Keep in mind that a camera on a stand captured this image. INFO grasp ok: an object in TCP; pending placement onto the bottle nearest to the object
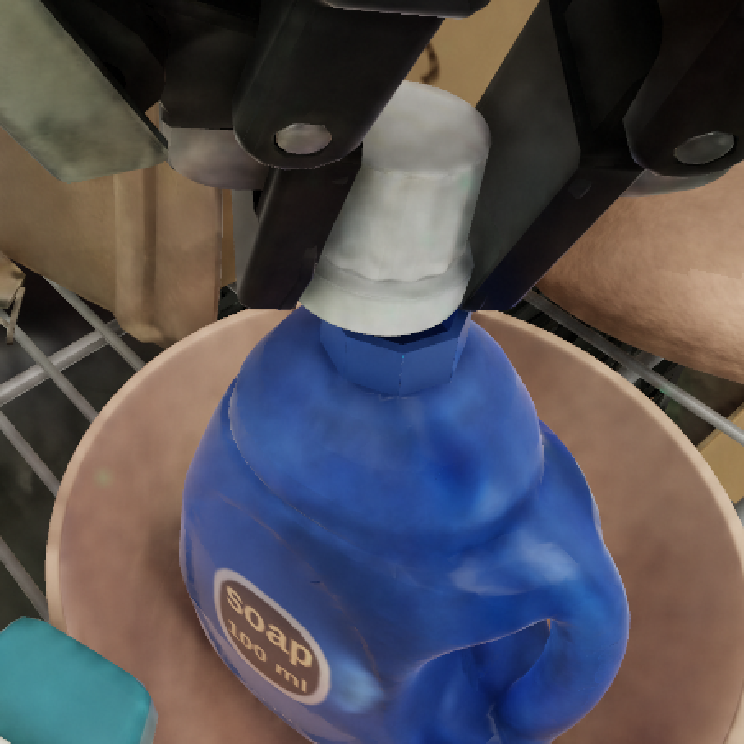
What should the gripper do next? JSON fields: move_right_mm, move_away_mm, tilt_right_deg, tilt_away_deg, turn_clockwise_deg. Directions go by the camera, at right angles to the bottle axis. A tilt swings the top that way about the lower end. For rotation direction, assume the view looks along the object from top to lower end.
{"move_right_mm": 3.6, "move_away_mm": -1.9, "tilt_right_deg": -5, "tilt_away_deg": -3, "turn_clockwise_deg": 0}
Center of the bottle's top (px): (397,297)
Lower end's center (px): (372,271)
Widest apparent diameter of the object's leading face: 187 px
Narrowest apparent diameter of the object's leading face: 122 px
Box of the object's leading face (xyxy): [280, 212, 465, 337]
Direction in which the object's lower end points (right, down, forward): [-0.02, 0.71, 0.71]
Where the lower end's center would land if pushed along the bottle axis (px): (371,284)
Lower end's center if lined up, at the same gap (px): (399,284)
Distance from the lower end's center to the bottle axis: 4.1 mm
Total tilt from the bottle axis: 6°
